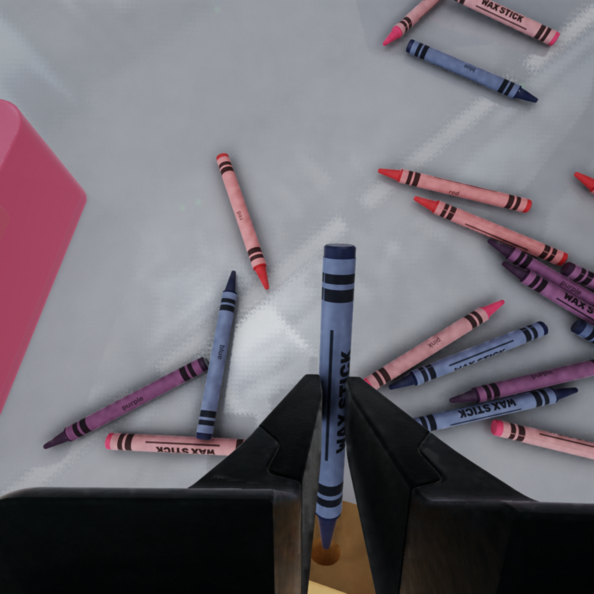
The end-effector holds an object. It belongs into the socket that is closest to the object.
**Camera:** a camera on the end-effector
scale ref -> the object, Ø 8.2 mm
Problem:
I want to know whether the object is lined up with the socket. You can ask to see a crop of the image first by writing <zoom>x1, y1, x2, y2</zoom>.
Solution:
<zoom>240, 454, 380, 594</zoom>
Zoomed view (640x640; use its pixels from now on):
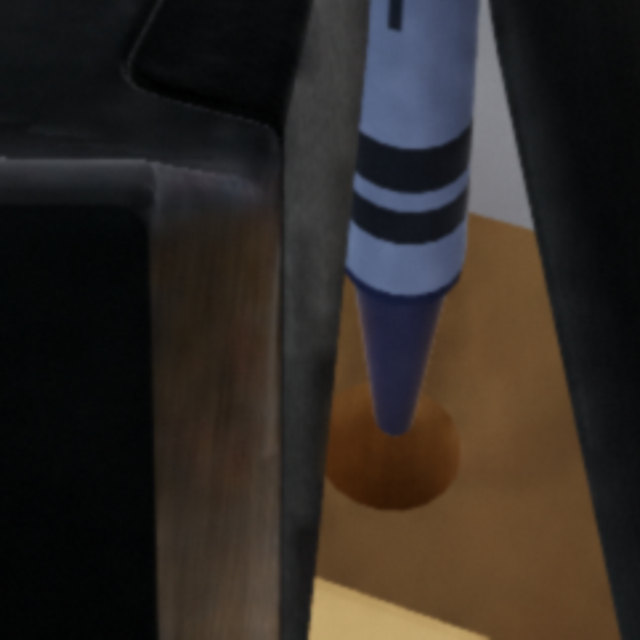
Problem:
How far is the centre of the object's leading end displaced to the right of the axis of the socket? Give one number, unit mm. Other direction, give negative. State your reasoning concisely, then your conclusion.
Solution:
Leading end at [393, 425], socket at [387, 443]
Gap along the axis ≈ 4.3 mm
Pushed straight in, it lands at [391, 475]
Its miss has a component of 5.4 px right
Scale that way ≈ 14.68 px/mm
Offset = 5.4 / 14.68 = 0.4 mm
So: 0.4
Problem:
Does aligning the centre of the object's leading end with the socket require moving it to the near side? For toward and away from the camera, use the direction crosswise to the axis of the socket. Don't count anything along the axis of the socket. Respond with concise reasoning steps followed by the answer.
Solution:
Leading end at [393, 425], socket at [387, 443]
Gap along the axis ≈ 4.3 mm
Pushed straight in, it lands at [391, 475]
Its miss has a component of 31.3 px to the near side
Scale that way ≈ 12.85 px/mm
Offset = 31.3 / 12.85 = 2.4 mm
So: No
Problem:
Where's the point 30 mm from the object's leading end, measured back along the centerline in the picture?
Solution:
[411, 40]
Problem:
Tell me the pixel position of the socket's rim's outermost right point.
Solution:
[461, 452]
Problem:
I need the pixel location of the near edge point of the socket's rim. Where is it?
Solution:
[384, 510]
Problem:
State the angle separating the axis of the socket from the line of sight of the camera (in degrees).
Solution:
43°
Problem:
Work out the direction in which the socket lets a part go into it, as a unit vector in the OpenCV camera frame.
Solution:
[-0.02, 0.97, 0.25]
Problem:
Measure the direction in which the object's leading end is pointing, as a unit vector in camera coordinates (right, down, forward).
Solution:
[-0.02, 0.97, 0.25]
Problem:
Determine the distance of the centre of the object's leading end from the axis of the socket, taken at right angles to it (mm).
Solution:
2.5 mm
